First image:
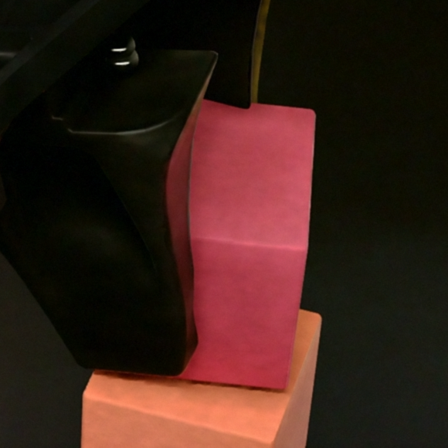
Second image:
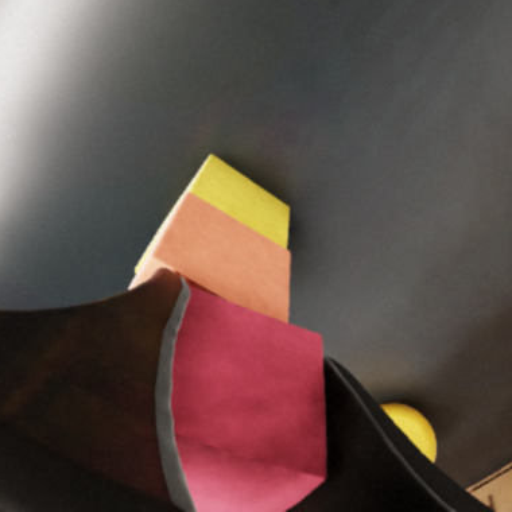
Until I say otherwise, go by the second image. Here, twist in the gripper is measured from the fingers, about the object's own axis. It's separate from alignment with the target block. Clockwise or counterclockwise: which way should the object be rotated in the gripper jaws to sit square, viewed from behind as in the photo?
Clockwise

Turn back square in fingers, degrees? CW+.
+11.4°

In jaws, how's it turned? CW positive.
-11.4°

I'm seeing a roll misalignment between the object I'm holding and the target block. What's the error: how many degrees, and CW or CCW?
10.7° CCW

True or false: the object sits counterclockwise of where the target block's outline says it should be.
True.

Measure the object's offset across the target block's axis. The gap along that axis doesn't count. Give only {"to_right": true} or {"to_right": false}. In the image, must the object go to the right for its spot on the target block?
{"to_right": false}
